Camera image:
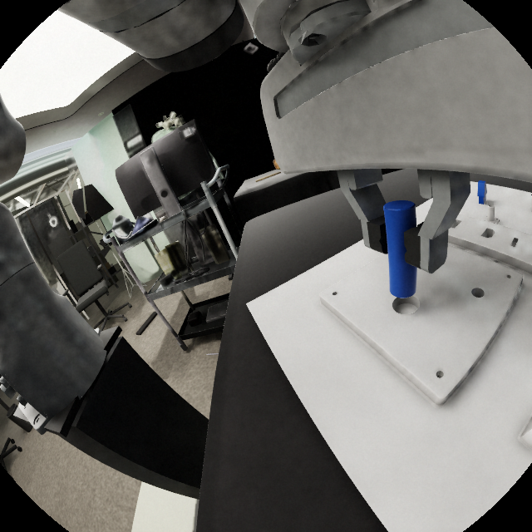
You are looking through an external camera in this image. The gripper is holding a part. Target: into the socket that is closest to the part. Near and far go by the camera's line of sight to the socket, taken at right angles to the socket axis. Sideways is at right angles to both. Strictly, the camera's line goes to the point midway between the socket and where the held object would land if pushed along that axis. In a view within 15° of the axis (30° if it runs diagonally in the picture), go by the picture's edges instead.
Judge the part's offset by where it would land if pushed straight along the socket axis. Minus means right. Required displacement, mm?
-1.8 mm
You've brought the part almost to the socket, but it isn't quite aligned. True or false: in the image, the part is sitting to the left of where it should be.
True
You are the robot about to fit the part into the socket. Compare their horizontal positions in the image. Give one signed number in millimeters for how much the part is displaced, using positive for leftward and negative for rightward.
+1.8 mm
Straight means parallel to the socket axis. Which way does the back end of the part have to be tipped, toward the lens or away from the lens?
Toward the lens
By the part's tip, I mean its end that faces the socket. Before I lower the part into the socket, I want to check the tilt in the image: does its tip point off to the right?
No
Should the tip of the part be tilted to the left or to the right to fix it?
The tip should be tilted to the right.
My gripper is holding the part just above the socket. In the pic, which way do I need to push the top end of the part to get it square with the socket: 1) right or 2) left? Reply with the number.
2
